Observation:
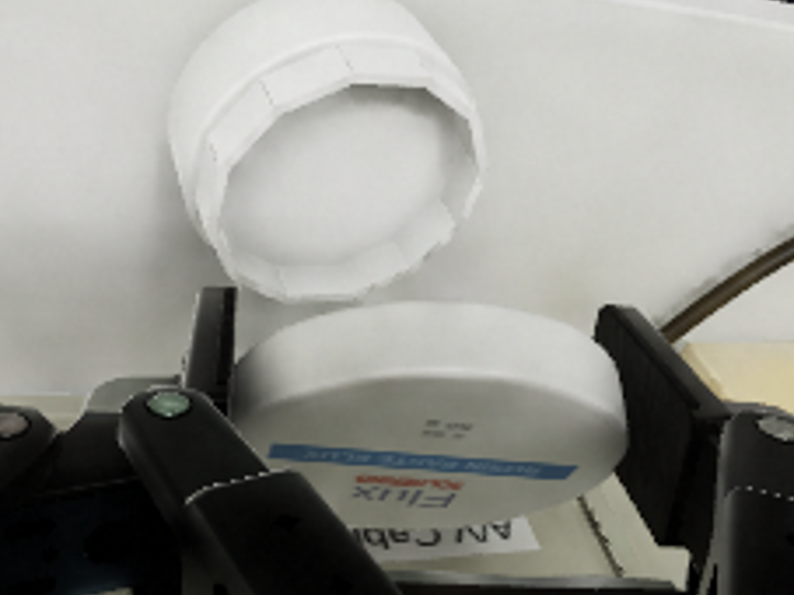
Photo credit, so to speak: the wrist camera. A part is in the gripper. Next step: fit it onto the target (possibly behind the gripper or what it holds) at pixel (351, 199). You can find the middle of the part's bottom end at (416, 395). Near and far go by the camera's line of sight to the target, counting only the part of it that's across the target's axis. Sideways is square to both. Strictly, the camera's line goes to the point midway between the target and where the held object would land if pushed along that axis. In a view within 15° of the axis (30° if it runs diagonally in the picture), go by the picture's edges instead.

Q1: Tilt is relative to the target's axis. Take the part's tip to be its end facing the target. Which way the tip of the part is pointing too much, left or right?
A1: It points too much to the right.
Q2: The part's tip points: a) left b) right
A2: b
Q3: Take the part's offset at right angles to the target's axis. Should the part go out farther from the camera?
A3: No
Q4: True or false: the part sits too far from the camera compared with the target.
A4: True
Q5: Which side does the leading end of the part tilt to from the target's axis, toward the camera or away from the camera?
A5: toward
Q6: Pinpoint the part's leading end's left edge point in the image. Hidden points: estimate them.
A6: (236, 418)
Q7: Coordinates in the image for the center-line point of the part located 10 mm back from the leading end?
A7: (420, 452)
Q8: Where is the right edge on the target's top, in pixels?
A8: (486, 133)
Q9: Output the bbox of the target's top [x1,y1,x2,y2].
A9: [208, 73, 488, 304]
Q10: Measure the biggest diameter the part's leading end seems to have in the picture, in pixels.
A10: 393
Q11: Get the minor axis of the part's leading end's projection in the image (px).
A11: 170
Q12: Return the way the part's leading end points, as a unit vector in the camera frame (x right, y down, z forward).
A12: [0.01, -0.82, 0.57]
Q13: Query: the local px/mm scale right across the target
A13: 5.2
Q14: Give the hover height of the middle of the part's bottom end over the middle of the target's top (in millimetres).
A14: 43.1
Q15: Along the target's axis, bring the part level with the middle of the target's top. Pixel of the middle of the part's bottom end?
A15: (335, 225)
